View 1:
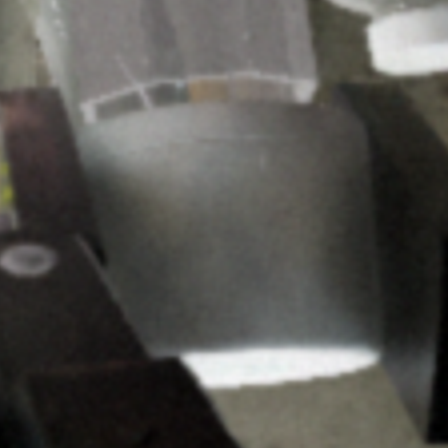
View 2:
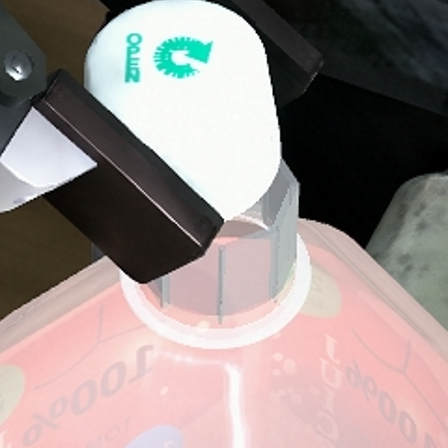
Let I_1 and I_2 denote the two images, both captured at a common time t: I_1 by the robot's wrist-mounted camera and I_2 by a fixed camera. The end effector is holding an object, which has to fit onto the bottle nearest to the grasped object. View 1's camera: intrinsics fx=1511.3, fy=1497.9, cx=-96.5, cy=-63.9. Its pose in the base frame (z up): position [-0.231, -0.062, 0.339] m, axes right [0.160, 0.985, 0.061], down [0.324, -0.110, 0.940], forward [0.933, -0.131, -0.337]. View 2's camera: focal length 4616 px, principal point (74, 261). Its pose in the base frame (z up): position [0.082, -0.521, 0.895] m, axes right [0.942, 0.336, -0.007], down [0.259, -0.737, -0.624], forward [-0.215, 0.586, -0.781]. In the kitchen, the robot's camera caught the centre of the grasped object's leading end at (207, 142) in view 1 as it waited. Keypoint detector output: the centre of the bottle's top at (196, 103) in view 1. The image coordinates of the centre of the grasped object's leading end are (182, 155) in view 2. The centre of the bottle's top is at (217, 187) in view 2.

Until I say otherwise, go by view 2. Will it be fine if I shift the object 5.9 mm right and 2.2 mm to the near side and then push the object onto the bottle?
Not yet. Tilt the object's tail end 3.8 deg right, pivoting on its leading end. Then make that move, and guide it straight on.
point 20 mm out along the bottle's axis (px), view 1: (220, 285)
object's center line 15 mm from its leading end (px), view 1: (223, 284)
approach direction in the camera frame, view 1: [-0.06, -0.94, 0.34]
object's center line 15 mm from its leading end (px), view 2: (177, 96)
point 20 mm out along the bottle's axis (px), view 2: (219, 109)
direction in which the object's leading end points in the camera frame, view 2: [0.07, 0.63, 0.78]
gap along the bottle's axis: 5.7 mm
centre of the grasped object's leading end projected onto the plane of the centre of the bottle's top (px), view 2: (182, 177)
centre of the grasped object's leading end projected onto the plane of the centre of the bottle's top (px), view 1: (200, 90)
